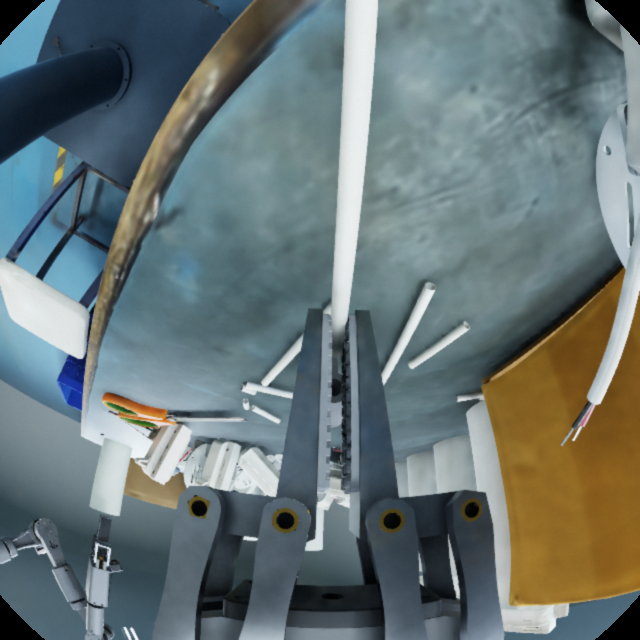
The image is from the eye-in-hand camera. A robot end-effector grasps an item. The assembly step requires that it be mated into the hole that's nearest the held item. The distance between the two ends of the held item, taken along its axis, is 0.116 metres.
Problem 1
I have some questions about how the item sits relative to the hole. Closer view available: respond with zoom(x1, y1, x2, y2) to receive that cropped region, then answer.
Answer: zoom(260, 250, 430, 420)
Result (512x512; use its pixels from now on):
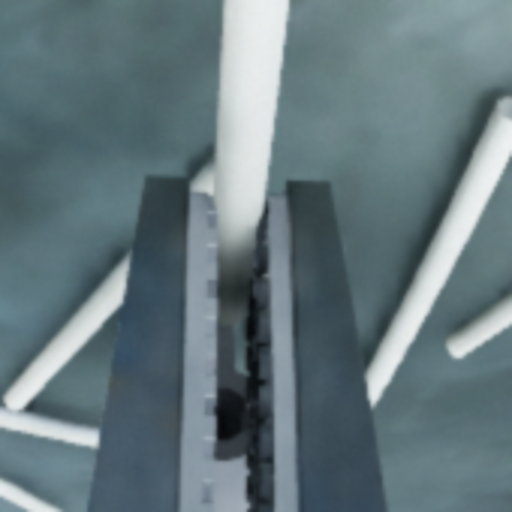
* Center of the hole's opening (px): (219, 413)
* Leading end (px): (227, 307)
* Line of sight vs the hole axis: 25 degrees
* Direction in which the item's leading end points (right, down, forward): [-0.01, 0.62, 0.78]
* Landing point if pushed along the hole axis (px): (219, 433)

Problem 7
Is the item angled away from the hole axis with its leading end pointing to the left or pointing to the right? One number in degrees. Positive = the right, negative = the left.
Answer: -1

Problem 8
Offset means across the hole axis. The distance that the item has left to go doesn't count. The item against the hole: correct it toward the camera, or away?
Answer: away

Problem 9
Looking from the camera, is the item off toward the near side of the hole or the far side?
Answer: Near side
